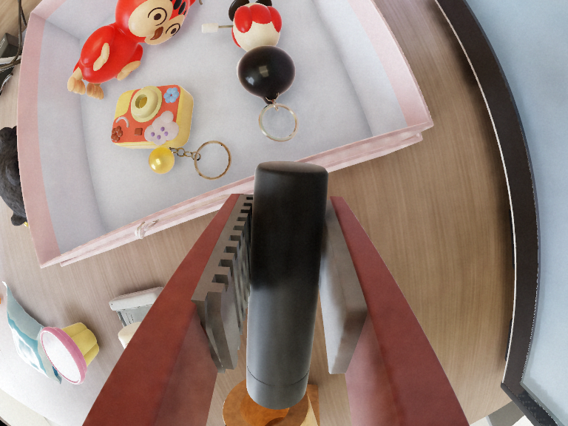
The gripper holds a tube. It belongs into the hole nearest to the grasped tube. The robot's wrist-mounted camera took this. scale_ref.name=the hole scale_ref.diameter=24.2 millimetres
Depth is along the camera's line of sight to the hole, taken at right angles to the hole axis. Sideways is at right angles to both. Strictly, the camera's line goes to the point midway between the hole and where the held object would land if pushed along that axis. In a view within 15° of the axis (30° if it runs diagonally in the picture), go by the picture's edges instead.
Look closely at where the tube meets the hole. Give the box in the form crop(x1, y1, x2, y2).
crop(100, 146, 380, 426)
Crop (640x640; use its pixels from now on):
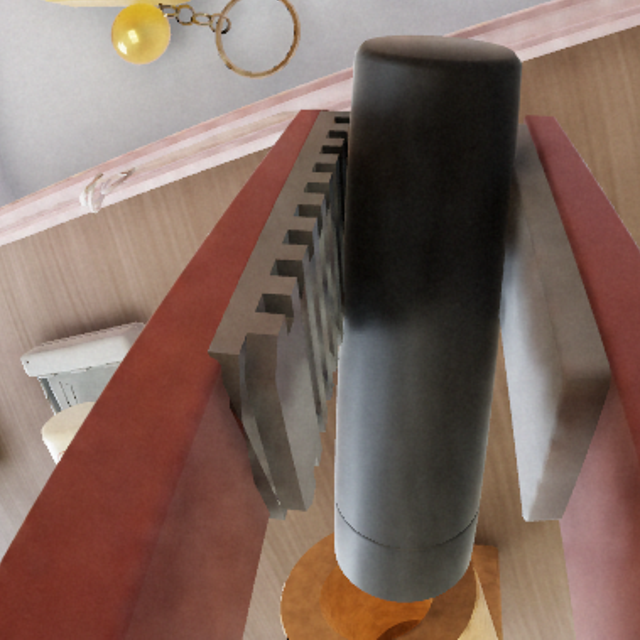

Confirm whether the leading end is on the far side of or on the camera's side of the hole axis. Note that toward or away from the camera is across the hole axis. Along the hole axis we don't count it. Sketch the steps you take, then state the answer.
Leading end at (403, 548), hole at (375, 593)
Gap along the axis ≈ 22.5 mm
Pushed straight in, it lands at (428, 602)
Its miss has a component of 29.7 px towards the camera
Scale that way ≈ 3.95 px/mm
Offset = 29.7 / 3.95 = 7.5 mm
Answer: camera's side

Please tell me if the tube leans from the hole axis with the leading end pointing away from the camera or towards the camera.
away

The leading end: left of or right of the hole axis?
right

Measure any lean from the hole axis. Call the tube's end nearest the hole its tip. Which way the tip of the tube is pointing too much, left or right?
It points too much to the left.

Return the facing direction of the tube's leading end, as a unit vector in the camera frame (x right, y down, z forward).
[-0.06, 0.94, 0.33]

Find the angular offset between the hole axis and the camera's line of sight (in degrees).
32 degrees

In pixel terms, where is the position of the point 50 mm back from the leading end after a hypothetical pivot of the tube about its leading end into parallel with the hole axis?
(315, 330)

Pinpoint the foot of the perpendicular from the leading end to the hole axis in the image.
(344, 538)
